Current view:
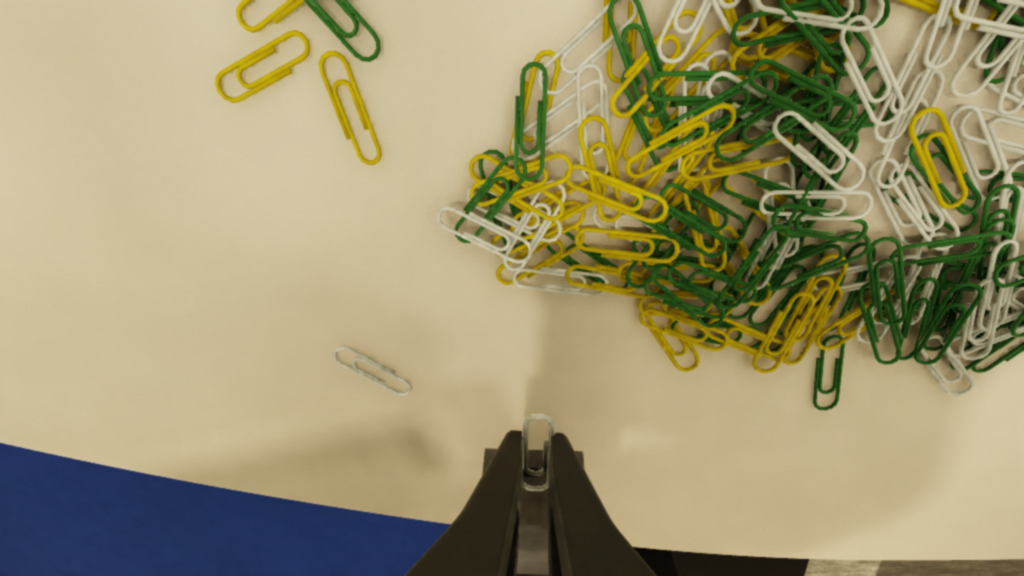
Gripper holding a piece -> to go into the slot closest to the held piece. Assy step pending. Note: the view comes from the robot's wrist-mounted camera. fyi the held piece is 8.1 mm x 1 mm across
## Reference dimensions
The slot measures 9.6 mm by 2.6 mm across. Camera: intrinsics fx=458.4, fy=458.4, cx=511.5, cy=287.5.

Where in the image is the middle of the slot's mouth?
[520, 471]
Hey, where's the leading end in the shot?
[534, 490]
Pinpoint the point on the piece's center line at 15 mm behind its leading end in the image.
[535, 454]
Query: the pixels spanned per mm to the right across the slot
3.8
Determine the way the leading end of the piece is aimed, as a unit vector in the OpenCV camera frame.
[0.01, 0.81, 0.59]
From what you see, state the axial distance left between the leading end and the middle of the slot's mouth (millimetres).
3.3 mm
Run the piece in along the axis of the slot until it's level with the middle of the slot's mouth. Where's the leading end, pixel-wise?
[534, 496]
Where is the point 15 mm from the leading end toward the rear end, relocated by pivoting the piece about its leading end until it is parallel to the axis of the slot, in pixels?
[535, 460]
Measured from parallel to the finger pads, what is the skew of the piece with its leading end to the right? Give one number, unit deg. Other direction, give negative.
0
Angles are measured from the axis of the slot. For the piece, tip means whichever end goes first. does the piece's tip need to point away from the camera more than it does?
yes
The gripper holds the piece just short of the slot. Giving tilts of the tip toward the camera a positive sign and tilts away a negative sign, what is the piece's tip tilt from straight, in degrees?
+6°
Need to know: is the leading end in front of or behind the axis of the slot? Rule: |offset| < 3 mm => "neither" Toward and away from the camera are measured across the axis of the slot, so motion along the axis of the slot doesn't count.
in front
